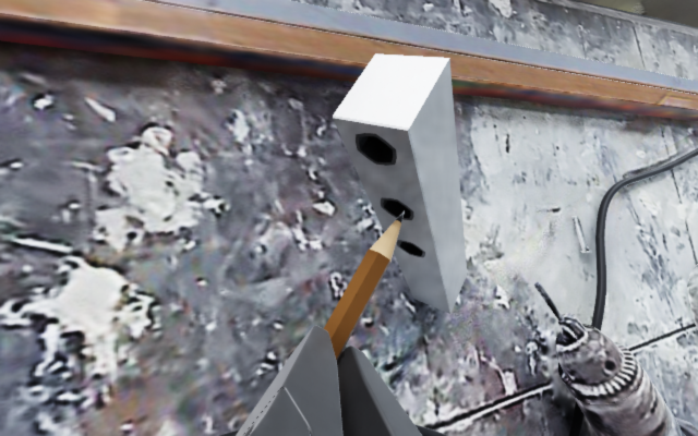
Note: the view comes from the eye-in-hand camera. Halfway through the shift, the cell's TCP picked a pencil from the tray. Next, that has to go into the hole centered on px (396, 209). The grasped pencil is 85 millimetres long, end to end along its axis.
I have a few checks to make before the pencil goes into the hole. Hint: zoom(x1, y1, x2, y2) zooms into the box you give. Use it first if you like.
zoom(340, 130, 520, 310)
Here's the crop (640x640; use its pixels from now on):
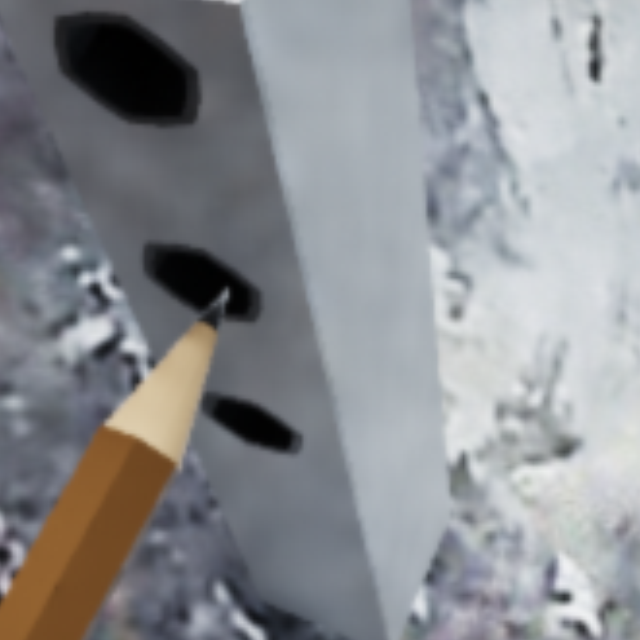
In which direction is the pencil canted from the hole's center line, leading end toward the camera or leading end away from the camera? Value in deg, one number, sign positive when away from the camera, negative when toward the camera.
-6
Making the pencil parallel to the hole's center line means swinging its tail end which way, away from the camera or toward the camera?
Toward
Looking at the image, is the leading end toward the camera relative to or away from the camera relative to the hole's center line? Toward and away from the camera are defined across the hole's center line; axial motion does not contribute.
Toward
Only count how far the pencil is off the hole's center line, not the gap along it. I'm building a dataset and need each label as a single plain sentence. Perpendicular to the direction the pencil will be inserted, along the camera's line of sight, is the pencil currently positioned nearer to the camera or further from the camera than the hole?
It is positioned nearer to the camera.
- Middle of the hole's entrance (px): (201, 283)
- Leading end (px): (229, 286)
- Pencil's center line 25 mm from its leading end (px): (75, 565)
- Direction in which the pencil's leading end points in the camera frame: [0.50, -0.83, 0.25]
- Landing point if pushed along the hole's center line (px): (261, 226)
